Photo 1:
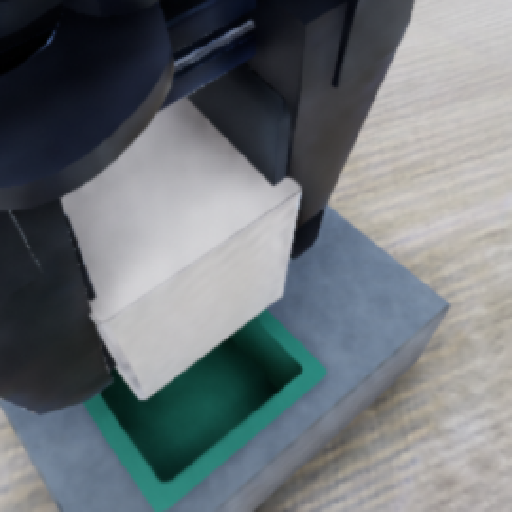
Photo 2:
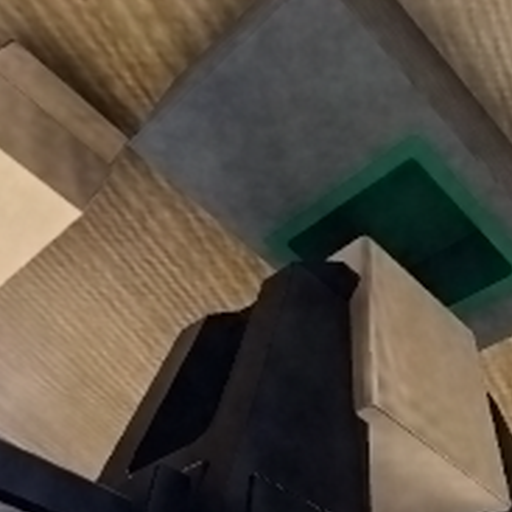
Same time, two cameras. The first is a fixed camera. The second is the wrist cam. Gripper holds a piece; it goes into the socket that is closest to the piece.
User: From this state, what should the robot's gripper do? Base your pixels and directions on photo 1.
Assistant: Swing the piece's back end 5 degrees farther from the camera, pivoting on its leading end. Shift the piece 2.1 mm right and 7.5 mm closer to the camera. Then guide it straight in.
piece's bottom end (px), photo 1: (163, 283)
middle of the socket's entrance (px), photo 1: (184, 359)
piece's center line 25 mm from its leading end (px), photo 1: (148, 198)
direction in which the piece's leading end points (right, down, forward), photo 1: [0.03, 0.57, 0.82]
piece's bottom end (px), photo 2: (356, 327)
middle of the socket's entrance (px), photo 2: (399, 257)
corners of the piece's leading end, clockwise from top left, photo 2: (234, 319), (365, 231), (476, 334), (349, 401)
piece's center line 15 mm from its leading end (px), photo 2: (357, 401)
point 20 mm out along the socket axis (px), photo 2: (397, 339)
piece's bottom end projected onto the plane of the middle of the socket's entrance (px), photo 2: (362, 269)
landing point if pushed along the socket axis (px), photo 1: (169, 325)
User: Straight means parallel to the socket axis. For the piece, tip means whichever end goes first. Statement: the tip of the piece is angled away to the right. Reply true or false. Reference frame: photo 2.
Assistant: false
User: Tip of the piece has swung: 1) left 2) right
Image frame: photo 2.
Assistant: 1
